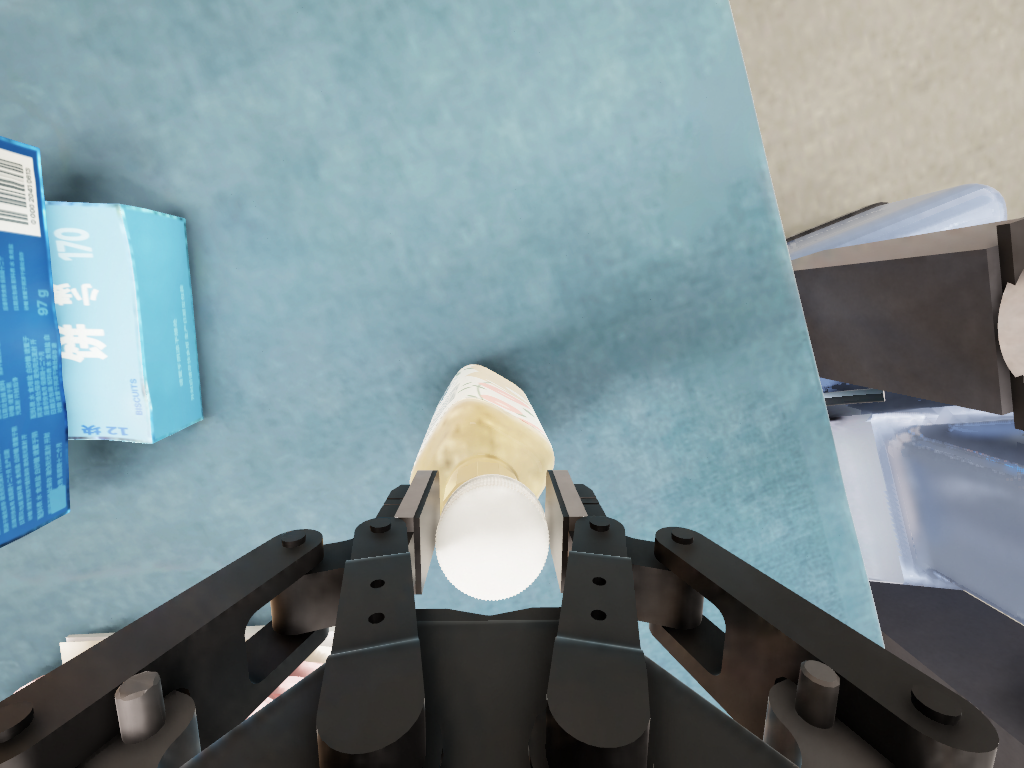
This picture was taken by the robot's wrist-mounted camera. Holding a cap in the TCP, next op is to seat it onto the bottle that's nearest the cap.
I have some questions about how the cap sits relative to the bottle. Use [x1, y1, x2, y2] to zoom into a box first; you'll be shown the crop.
[410, 440, 590, 620]
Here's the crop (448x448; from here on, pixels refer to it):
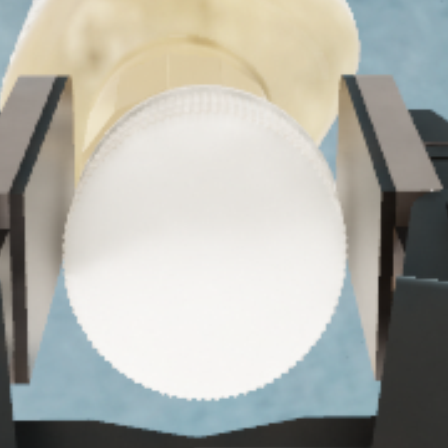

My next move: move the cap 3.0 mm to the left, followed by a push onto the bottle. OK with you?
Not yet. Swing the cap's back end 15.2° away from the viewer, pivoting on its leading end. Then make that move, and push it straight on.
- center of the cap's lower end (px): (206, 219)
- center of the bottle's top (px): (183, 188)
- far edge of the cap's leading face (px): (211, 357)
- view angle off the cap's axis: 12.6°
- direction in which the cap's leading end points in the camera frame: [-0.04, 0.09, 1.00]
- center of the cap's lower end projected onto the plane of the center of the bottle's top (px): (204, 189)
